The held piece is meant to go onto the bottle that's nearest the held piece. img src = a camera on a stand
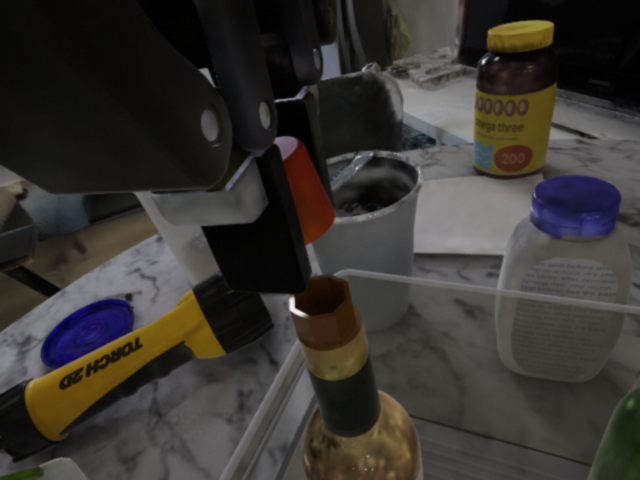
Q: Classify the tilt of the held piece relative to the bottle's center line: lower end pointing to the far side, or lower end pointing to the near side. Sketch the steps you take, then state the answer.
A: If it were straight, the held piece would be seen about 58° from end-on
It's seen about 61° from end-on
Its top leans 61 - 58 = 3° to the far side, so its lower end points to the near side
So: near side
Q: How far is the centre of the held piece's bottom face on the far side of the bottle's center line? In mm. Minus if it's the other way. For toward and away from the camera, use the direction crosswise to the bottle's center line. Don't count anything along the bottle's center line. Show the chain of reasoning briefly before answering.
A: Lower end at [294, 226], bottle at [319, 295]
Gap along the axis ≈ 21.4 mm
Pushed straight on, it lands at [310, 285]
Its miss has a component of 12.9 px to the far side
Scale that way ≈ 2.3 px/mm
Offset = 12.9 / 2.3 = 5.6 mm
So: 5.6
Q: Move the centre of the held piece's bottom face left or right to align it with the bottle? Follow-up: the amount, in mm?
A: right, 1.9 mm
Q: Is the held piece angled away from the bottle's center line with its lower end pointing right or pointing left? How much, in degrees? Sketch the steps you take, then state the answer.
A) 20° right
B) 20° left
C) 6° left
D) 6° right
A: Lower end at [294, 226]
10 mm back along its center line: [280, 194]
If it were straight, that would be at [285, 194]
The difference has a component of 4.3 px left
At about 3.95 px/mm, that's 4.3 / 3.95 = 1.1 mm
Its top leans asin(1.1 / 10) = 6° that way, so its lower end points right
So: D
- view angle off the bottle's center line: 47°
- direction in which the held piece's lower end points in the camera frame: [0.30, 0.79, 0.53]
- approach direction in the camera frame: [0.19, 0.80, 0.58]
